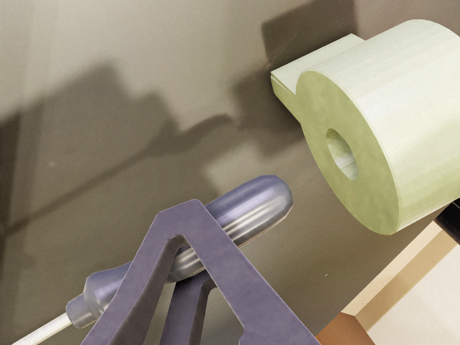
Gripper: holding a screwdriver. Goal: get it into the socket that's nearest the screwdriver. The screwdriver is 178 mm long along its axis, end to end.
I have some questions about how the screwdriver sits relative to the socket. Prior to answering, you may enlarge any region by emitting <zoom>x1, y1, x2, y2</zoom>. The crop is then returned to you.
<zoom>190, 90, 400, 300</zoom>
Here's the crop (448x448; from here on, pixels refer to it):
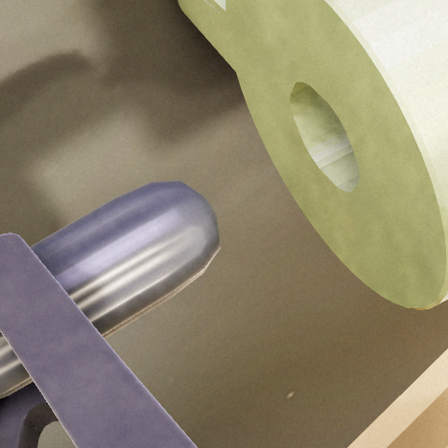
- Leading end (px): [209, 207]
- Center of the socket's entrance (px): [323, 137]
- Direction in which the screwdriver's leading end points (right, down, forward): [0.86, -0.51, 0.07]
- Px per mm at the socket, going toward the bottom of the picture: 6.6
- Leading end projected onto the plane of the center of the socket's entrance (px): [318, 151]
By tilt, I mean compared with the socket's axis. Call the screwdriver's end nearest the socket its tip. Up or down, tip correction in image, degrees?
Down 4°
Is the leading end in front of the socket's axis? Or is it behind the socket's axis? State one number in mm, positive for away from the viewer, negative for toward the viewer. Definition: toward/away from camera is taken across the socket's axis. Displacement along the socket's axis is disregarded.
5.0
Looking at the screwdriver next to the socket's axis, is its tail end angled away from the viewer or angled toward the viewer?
Away
